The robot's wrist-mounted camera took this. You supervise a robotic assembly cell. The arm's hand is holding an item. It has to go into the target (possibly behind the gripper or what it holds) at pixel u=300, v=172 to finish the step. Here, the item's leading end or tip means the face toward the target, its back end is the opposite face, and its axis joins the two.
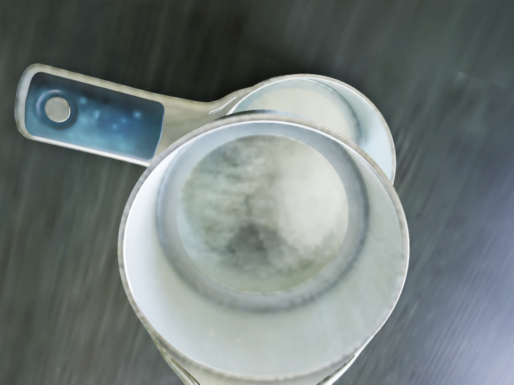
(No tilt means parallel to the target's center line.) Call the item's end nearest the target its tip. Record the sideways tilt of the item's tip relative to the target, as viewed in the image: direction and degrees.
Right, 2°
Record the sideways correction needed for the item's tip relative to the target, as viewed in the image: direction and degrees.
Left, 2°
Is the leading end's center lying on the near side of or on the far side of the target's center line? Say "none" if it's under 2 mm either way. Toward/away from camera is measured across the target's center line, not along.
near side
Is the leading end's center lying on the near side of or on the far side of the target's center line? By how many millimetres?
near side, 15.1 mm
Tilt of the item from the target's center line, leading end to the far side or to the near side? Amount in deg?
far side, 3 degrees
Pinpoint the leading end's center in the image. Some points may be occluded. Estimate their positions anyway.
(262, 216)
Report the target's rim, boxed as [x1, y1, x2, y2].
[208, 78, 391, 254]
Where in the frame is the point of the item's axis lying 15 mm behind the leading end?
(263, 239)
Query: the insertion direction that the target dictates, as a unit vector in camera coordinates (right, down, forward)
[-0.05, -0.33, 0.94]
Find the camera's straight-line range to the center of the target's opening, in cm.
20.0 cm
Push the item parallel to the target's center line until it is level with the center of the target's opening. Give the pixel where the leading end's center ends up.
(251, 147)
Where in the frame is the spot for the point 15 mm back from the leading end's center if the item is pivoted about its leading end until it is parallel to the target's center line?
(266, 241)
